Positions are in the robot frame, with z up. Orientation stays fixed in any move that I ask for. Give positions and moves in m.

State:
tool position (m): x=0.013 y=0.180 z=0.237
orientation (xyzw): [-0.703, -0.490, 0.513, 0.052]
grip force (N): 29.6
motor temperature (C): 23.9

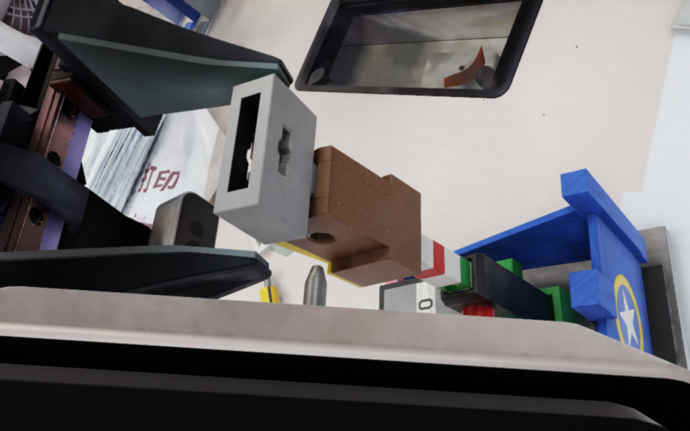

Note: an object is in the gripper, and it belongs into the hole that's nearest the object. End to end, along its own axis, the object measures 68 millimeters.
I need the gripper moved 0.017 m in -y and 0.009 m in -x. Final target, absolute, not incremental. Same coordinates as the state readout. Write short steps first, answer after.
Now at x=0.013 y=0.180 z=0.237
Move by x=-0.009 y=-0.017 z=0.000
x: 0.013 - 0.009 = 0.004
y: 0.180 - 0.017 = 0.163
z: 0.237 + 0.000 = 0.237
Answer: x=0.004 y=0.163 z=0.237
